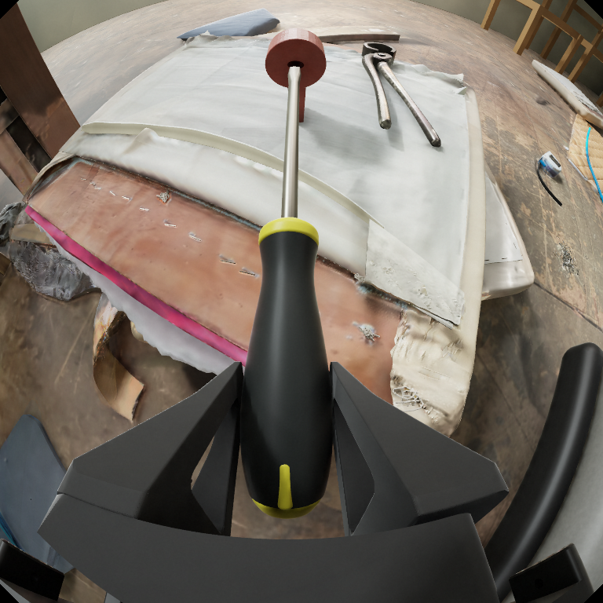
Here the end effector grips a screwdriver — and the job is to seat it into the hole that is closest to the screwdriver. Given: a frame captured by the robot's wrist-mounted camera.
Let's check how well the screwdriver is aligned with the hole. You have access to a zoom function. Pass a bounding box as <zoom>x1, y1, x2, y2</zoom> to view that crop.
<zoom>240, 10, 340, 110</zoom>
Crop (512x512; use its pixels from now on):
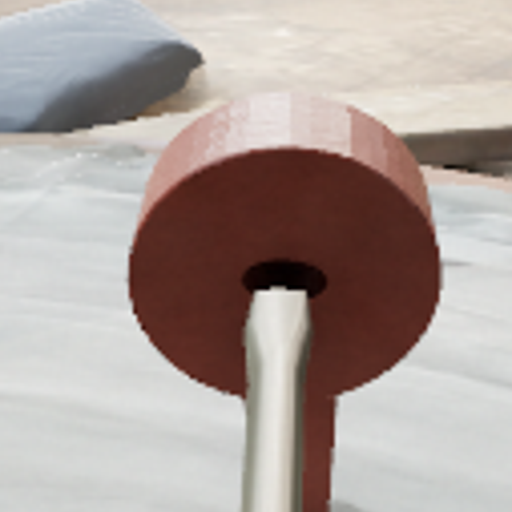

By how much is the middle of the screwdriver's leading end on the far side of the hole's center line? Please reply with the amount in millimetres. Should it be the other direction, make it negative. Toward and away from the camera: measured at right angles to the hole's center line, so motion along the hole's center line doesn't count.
-6

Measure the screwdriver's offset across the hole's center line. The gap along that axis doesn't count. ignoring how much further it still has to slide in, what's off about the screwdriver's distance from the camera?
it's too close

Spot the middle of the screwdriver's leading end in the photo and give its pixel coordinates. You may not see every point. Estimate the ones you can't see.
(280, 292)

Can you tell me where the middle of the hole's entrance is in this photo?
(284, 281)

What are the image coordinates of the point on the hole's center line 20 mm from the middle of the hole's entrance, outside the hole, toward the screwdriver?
(283, 329)

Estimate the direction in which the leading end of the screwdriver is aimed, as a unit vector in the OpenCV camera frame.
[0.00, -0.96, 0.28]

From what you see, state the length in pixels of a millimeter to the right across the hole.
6.3

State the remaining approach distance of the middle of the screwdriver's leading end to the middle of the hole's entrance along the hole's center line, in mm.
18 mm

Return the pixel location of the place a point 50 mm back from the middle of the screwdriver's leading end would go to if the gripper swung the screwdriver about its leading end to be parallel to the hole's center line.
(276, 445)

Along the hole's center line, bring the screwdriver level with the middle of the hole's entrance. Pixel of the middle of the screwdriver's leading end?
(281, 251)
